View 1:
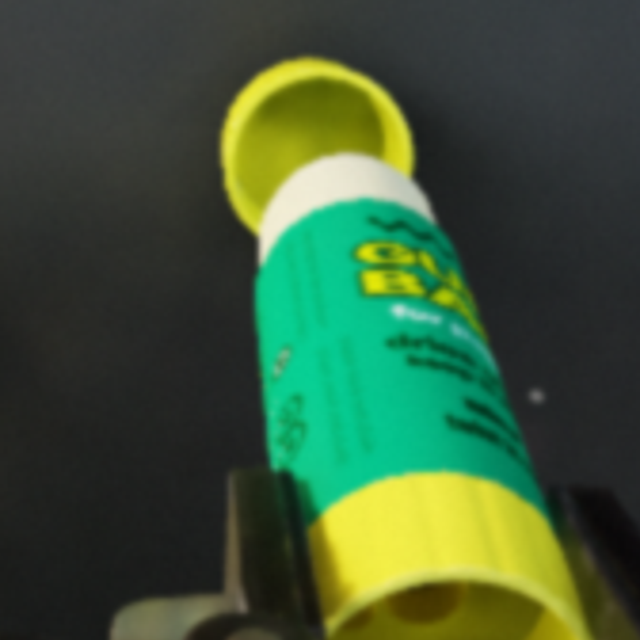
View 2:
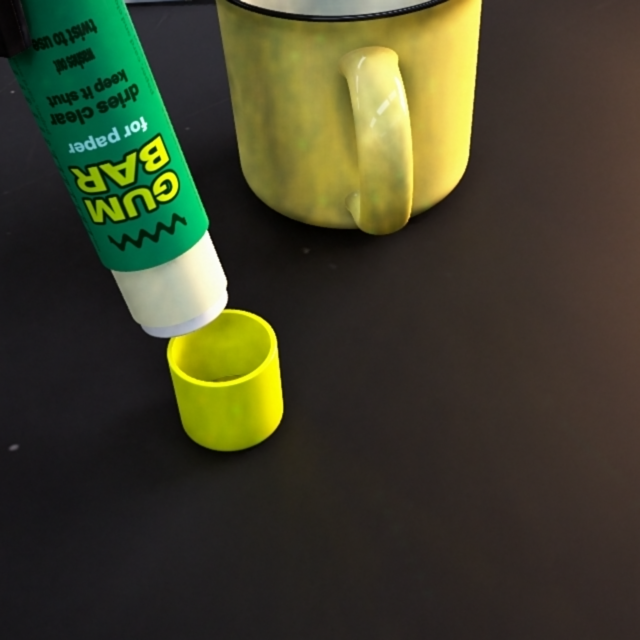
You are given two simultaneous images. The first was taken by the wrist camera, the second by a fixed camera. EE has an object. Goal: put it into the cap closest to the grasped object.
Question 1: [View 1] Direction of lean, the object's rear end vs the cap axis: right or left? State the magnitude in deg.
right, 1°
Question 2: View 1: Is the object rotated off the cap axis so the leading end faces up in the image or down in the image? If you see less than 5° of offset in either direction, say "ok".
up
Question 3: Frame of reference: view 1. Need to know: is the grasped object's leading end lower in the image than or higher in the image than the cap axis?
lower
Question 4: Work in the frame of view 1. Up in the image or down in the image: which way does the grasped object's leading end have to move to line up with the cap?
up
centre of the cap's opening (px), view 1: (318, 163)
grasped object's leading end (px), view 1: (343, 227)
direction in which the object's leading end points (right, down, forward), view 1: [0.01, -0.53, 0.85]
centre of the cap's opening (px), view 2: (221, 346)
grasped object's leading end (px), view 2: (185, 311)
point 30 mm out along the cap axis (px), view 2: (208, 263)
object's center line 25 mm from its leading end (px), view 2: (152, 234)
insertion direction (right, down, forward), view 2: [0.05, 0.73, 0.68]
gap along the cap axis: 12 mm
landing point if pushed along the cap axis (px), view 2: (190, 342)
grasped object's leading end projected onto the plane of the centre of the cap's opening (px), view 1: (336, 216)
